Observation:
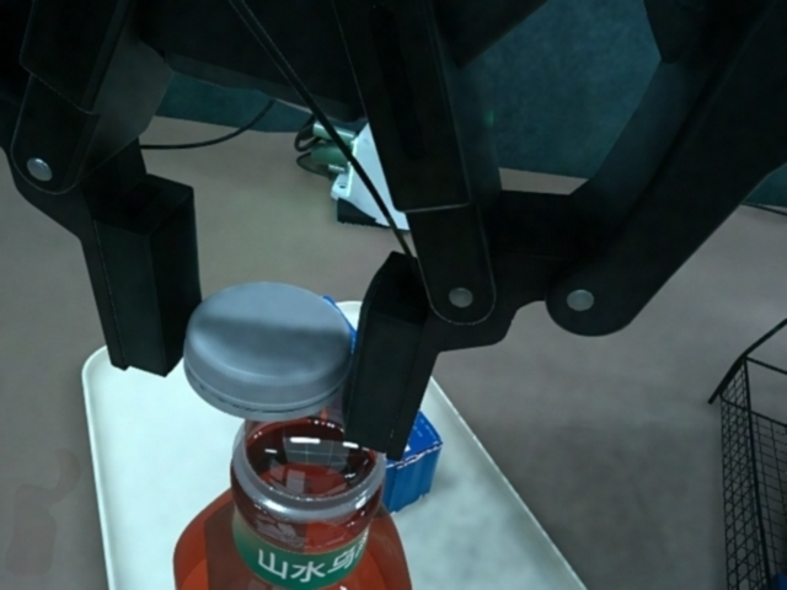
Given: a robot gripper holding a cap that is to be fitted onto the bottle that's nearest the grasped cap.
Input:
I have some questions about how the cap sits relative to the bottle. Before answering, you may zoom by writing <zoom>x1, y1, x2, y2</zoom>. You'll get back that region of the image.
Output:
<zoom>30, 160, 460, 590</zoom>
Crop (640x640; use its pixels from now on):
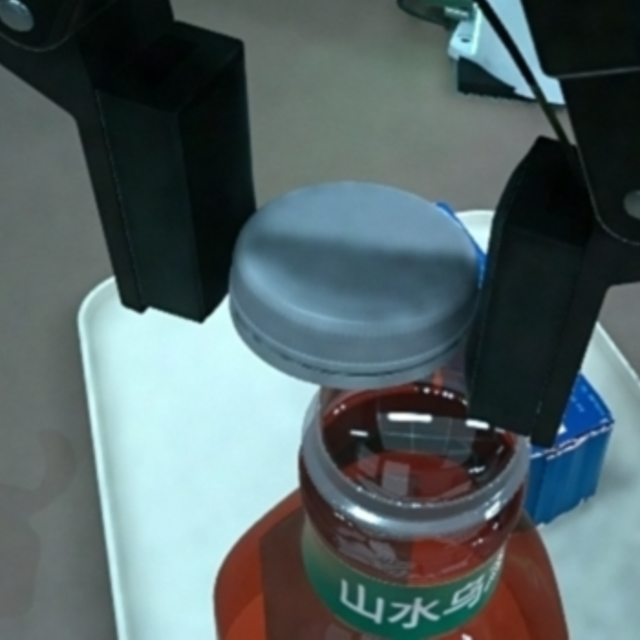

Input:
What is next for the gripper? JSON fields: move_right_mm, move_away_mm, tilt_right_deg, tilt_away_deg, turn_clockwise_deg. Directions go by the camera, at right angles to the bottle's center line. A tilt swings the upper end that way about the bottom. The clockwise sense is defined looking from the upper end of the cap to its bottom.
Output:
{"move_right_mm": 13.0, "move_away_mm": -7.7, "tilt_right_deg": -3, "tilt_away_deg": -2, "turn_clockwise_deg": 0}
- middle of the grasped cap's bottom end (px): (355, 300)
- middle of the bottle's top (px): (426, 378)
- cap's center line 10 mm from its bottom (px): (361, 254)
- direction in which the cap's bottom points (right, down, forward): [-0.22, 0.81, 0.54]
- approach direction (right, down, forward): [-0.17, 0.79, 0.59]
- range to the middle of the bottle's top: 14.8 cm
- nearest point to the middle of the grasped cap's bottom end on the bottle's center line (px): (431, 339)
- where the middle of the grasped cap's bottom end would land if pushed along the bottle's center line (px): (353, 339)
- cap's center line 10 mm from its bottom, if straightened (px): (358, 255)
